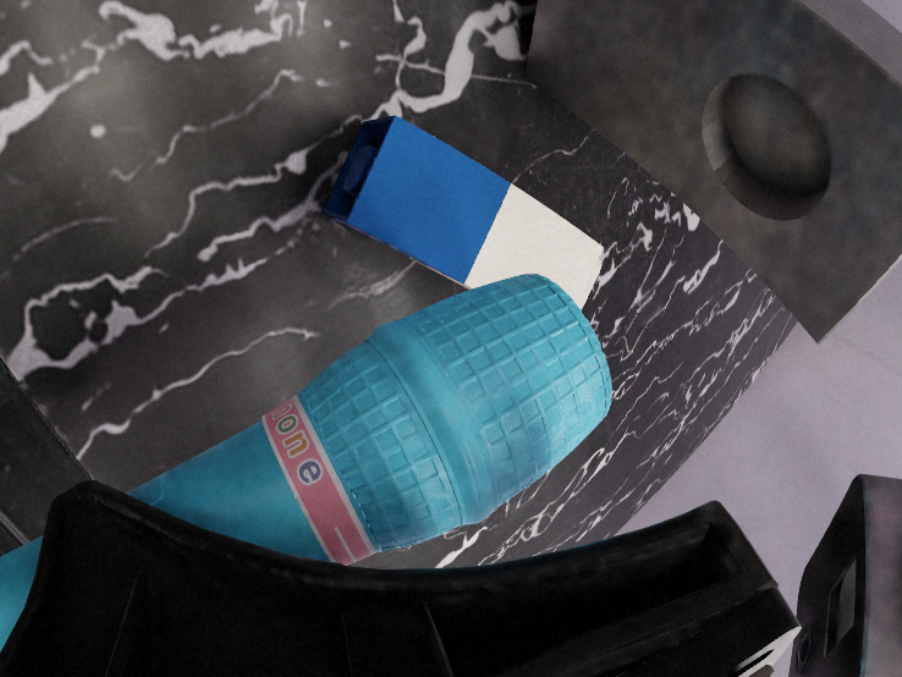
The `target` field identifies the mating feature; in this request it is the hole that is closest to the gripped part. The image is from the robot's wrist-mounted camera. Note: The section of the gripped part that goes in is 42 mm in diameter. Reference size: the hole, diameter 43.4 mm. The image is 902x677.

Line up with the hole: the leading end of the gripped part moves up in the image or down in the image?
up
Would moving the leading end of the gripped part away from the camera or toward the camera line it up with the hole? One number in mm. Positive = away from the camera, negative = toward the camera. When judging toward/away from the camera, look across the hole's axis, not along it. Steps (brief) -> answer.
Leading end at (569, 343), hole at (764, 148)
Gap along the axis ≈ 93.1 mm
Pushed straight in, it lands at (744, 184)
Its miss has a component of 38.4 px away from the camera
Scale that way ≈ 2.61 px/mm
Offset = 38.4 / 2.61 = 14.7 mm
Answer: -14.7
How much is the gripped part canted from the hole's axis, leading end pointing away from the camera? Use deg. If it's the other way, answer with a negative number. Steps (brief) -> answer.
If it were straight, the gripped part would be seen about 55° from end-on
It's seen about 67° from end-on
Its rear end leans 67 - 55 = 12° away from the camera, so its leading end points toward the camera
Answer: -12
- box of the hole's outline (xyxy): [702, 72, 830, 220]
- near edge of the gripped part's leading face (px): (595, 320)
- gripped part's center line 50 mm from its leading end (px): (375, 453)
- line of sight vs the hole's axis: 31 degrees
